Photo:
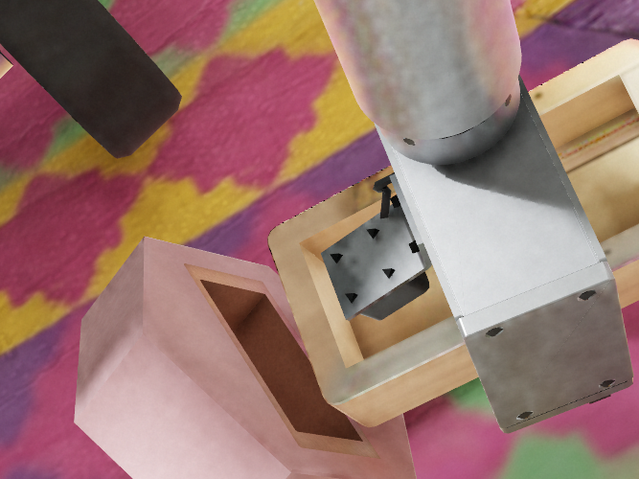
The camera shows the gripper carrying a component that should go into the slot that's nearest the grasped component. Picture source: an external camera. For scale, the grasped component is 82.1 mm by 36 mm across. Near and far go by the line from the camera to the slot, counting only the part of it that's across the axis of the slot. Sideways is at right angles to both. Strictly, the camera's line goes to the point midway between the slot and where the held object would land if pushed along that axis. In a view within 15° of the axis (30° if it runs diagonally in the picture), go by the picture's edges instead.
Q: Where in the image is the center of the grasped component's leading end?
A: (312, 331)

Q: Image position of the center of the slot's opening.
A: (279, 358)

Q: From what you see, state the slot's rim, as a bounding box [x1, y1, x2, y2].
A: [199, 278, 363, 441]

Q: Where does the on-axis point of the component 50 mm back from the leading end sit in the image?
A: (423, 275)

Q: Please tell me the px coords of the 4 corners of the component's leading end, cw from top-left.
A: (264, 237), (300, 265), (360, 427), (325, 405)

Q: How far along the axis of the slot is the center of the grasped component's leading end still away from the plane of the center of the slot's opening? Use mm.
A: 18.3 mm

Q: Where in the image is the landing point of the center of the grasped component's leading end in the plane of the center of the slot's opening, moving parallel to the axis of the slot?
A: (285, 363)

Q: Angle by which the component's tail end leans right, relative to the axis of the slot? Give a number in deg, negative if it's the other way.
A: 22.4

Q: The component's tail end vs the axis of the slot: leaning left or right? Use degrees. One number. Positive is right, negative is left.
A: 22.4

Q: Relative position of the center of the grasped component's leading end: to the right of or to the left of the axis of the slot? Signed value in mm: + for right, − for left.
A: 3.1

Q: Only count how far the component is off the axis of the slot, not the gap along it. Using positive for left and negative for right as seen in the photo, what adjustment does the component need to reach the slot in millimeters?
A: +3.1 mm

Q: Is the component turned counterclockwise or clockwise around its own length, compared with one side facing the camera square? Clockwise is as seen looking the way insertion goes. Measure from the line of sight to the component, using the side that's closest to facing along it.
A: clockwise

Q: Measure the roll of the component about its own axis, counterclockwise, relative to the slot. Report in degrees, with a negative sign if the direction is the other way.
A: 3.2

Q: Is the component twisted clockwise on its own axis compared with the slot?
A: no
